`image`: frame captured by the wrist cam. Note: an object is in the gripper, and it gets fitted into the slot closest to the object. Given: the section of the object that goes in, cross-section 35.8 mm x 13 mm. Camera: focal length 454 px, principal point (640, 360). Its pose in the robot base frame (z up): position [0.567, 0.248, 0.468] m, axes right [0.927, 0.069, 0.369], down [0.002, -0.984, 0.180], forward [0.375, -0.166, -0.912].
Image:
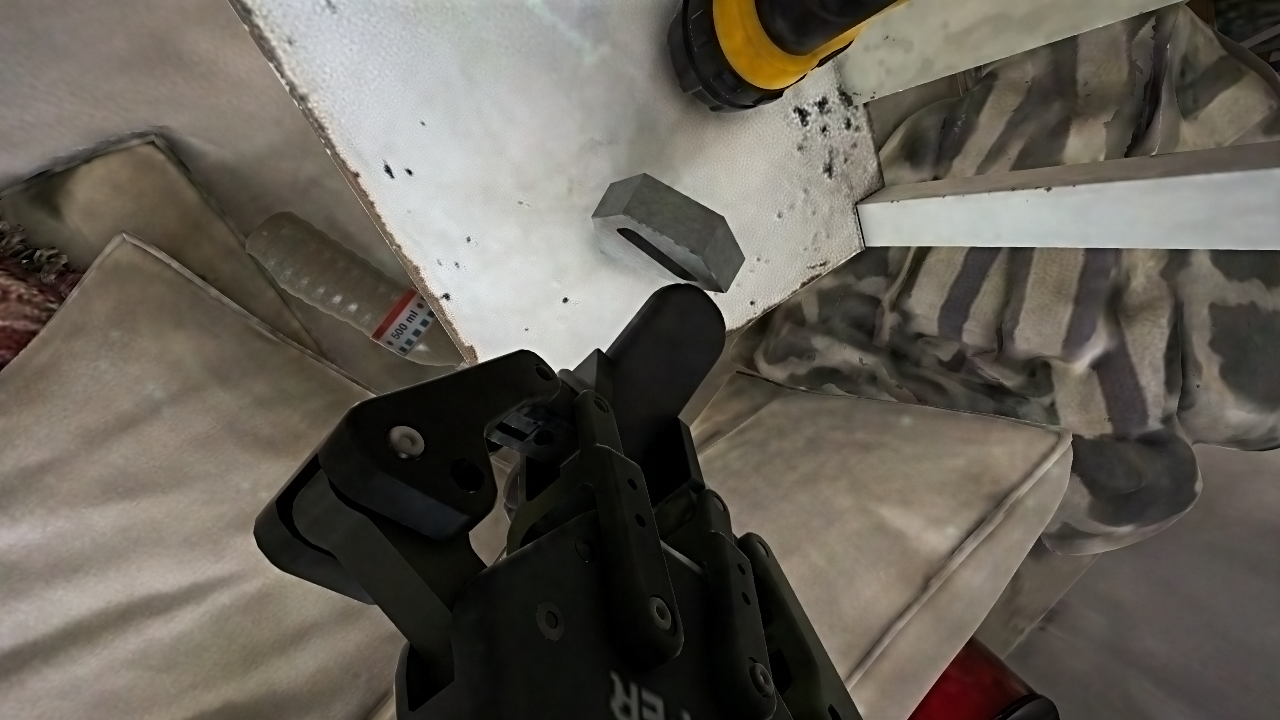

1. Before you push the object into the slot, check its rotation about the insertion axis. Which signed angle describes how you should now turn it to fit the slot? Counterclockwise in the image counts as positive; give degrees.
-4°
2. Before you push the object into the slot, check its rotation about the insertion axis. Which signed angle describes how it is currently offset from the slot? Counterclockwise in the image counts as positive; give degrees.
+4°
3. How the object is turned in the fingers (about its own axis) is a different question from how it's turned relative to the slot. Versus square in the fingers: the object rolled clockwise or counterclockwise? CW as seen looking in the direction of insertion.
clockwise
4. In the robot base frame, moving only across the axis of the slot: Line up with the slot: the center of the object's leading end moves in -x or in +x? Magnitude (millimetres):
-x, 20.9 mm
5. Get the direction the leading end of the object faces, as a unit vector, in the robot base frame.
[0.65, 0.74, -0.17]
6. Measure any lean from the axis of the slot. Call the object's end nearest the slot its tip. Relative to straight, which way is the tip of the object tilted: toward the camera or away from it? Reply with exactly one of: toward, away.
away
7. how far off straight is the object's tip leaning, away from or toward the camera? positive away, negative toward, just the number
+14°
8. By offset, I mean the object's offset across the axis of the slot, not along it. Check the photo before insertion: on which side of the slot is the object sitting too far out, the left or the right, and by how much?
The right, 26.5 mm
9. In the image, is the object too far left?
No
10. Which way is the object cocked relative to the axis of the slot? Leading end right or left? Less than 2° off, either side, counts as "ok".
right
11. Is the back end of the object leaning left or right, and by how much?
Left, 8°
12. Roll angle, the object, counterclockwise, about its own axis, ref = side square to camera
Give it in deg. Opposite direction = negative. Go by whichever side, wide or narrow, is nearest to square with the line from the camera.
-26
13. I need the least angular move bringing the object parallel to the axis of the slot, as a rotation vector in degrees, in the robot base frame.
[9, -5, 13]
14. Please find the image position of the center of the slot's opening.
(658, 256)
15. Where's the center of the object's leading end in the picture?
(706, 299)
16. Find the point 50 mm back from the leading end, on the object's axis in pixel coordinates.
(635, 394)
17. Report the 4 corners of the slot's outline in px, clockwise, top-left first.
(612, 228), (630, 227), (702, 282), (681, 279)
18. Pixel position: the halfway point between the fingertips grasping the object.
(625, 404)
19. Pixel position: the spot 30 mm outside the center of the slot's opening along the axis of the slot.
(622, 318)
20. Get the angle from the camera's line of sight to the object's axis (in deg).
63°
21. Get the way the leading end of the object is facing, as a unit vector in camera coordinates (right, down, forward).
[0.59, -0.76, 0.27]
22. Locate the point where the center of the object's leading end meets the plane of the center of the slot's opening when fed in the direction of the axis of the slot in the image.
(713, 286)
